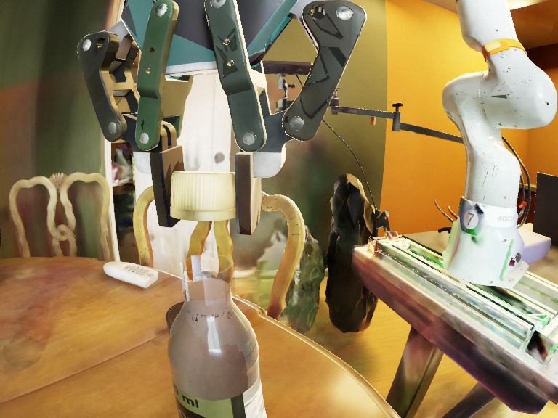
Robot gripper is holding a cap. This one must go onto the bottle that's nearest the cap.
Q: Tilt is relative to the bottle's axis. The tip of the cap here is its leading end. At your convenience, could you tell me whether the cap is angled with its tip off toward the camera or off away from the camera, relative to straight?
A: Toward
